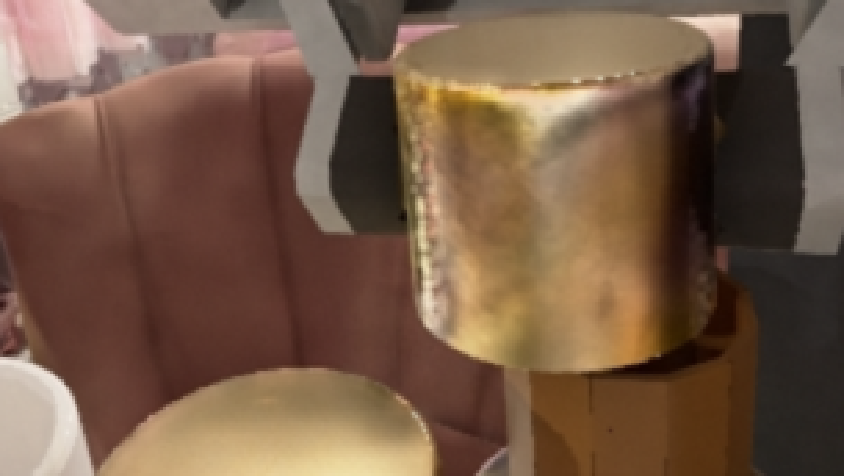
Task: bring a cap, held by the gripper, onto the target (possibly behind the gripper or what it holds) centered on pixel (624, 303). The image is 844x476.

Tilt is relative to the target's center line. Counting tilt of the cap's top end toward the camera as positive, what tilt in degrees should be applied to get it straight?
3°
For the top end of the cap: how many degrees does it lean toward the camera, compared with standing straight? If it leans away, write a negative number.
-3°
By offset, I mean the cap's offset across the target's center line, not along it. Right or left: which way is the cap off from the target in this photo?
It's off to the left.
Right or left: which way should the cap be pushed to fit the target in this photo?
It should be pushed to the right.
